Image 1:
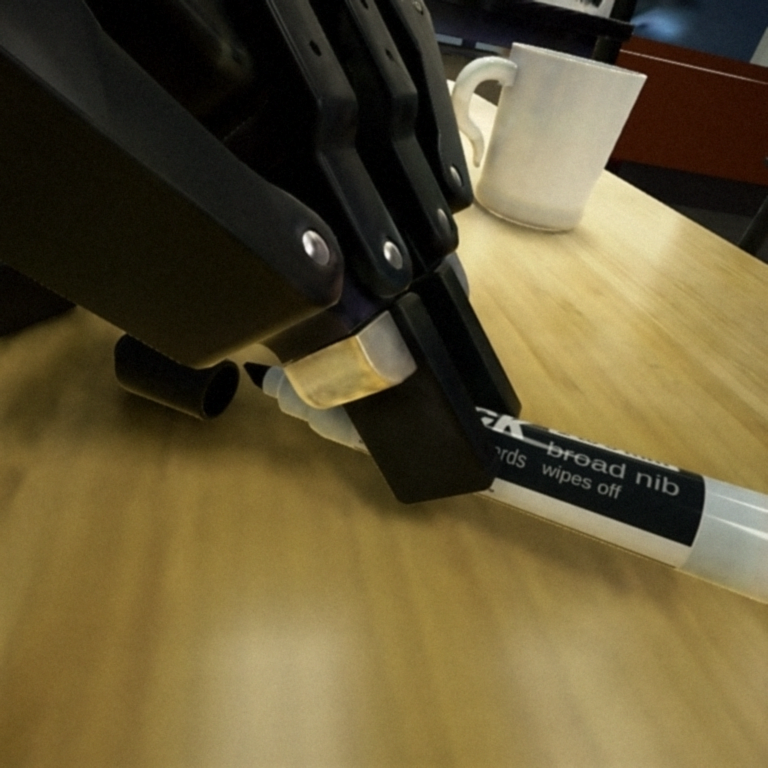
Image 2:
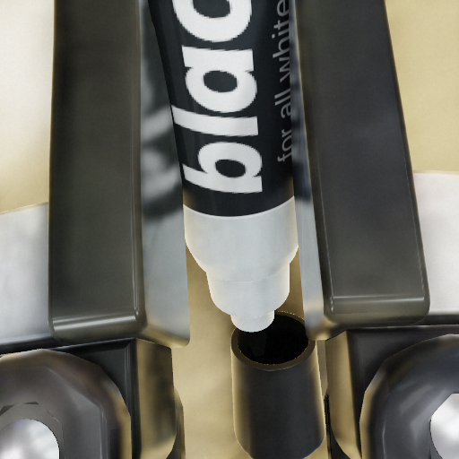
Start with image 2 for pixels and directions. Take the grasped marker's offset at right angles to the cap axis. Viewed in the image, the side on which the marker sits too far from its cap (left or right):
Left

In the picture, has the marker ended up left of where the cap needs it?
Yes

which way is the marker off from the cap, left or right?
left

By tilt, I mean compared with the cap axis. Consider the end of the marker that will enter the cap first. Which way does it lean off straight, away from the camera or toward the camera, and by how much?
Away from the camera, 6°

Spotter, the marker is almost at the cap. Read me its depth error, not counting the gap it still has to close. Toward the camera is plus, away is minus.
+7.4 mm

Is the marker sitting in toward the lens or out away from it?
in
